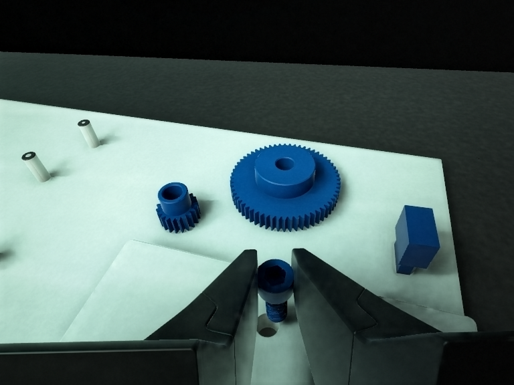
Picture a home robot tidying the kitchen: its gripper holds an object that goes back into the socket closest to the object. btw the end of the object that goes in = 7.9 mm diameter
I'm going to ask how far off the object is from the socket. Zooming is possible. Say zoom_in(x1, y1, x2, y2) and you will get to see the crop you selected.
zoom_in(230, 260, 330, 360)
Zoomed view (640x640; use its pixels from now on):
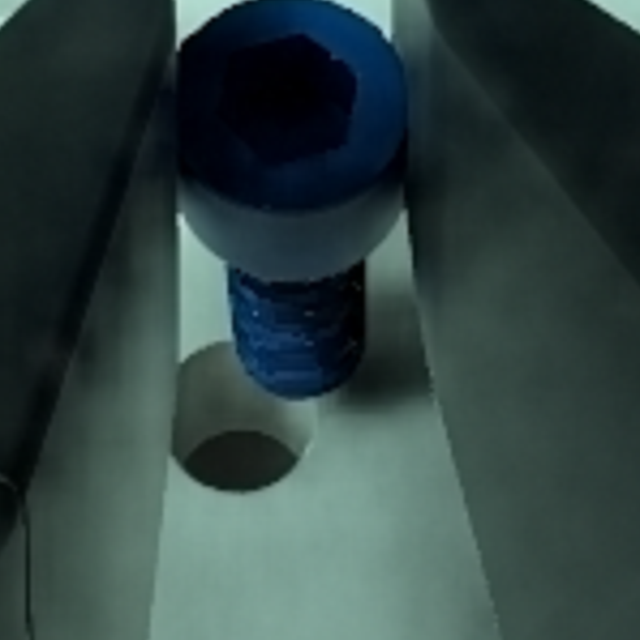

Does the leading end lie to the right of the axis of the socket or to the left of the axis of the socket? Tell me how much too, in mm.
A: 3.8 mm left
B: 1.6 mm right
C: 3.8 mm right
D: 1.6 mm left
C

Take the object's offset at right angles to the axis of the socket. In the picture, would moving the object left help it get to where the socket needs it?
Yes

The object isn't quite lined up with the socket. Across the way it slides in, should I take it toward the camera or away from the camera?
toward

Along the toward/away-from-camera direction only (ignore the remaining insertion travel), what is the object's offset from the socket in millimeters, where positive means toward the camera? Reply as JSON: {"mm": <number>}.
{"mm": -3.1}

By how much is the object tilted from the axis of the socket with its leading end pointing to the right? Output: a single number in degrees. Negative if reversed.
+1.3

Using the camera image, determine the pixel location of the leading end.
x=299, y=333

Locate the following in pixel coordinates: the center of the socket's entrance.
x=237, y=413

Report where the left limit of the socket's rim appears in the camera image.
x=161, y=413

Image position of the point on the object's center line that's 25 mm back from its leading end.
x=288, y=124

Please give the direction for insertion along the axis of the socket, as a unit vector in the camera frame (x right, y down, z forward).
[0.04, 0.69, 0.72]

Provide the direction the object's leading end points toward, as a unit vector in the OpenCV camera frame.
[0.07, 0.69, 0.72]

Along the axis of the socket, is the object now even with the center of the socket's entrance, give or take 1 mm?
No

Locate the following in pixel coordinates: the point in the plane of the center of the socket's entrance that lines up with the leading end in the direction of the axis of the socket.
x=299, y=362

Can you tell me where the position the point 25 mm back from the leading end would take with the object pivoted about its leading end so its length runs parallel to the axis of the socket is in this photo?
x=299, y=122

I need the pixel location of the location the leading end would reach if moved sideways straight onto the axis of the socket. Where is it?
x=236, y=385
